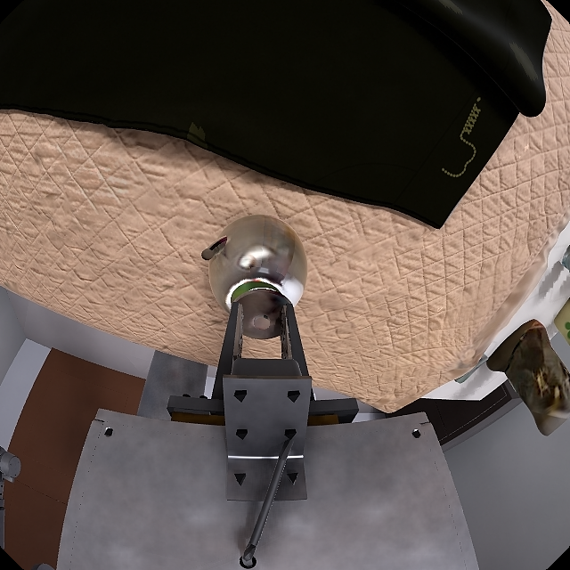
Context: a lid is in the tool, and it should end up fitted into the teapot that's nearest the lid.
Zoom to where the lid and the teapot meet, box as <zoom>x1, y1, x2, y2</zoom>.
<zoom>210, 230, 340, 360</zoom>
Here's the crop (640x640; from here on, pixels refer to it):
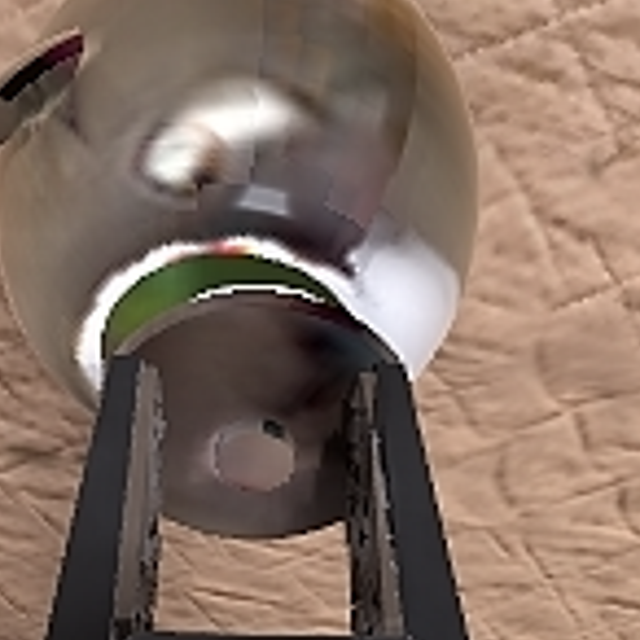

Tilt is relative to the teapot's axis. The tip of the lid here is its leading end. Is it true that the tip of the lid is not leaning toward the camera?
Yes

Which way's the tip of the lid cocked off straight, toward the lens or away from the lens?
Away

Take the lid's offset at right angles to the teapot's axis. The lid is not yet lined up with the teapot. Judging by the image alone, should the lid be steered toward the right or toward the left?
Toward the left
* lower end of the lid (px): (256, 382)
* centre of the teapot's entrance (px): (230, 355)
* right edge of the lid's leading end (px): (374, 384)
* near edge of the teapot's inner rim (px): (232, 251)
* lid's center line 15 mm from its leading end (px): (255, 450)
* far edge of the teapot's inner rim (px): (229, 446)
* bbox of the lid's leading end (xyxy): [137, 284, 374, 468]
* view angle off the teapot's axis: 42°
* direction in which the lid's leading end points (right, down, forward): [-0.06, -0.57, 0.82]
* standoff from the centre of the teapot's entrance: 6 mm
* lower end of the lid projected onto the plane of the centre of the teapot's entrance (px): (256, 355)
